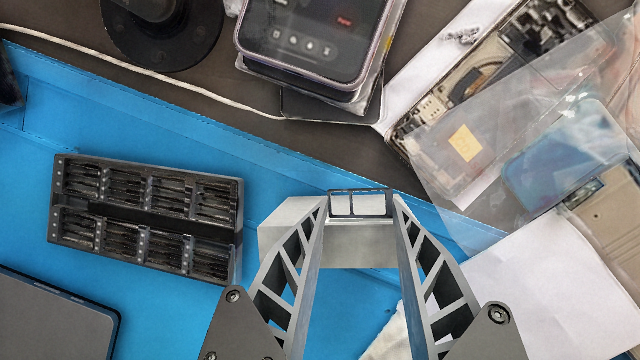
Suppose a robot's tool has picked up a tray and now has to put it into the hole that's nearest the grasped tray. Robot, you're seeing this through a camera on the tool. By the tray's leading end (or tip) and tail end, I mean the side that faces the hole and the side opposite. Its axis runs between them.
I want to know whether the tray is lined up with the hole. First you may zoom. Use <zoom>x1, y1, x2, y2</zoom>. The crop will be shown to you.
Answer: <zoom>280, 150, 430, 300</zoom>
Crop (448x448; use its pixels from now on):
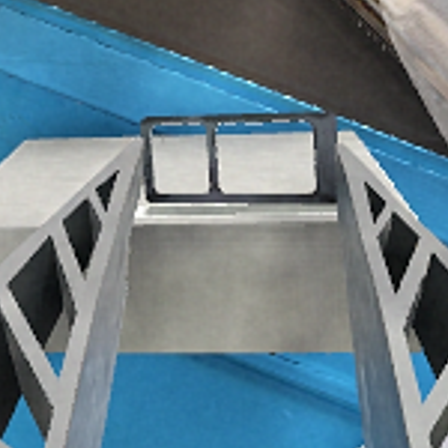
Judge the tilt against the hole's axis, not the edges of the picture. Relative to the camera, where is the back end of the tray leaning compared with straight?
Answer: Away from the camera
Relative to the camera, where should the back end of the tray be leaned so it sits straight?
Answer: Toward the camera
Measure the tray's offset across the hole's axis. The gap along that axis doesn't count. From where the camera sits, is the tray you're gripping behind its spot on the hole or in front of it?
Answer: In front
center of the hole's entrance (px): [243, 209]
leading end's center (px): [242, 206]
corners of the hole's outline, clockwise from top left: [145, 206], [344, 202], [348, 212], [142, 216]
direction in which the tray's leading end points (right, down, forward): [0.02, 0.99, -0.10]
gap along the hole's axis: 5.7 mm
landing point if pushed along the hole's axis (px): [243, 240]
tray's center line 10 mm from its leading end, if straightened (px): [240, 143]
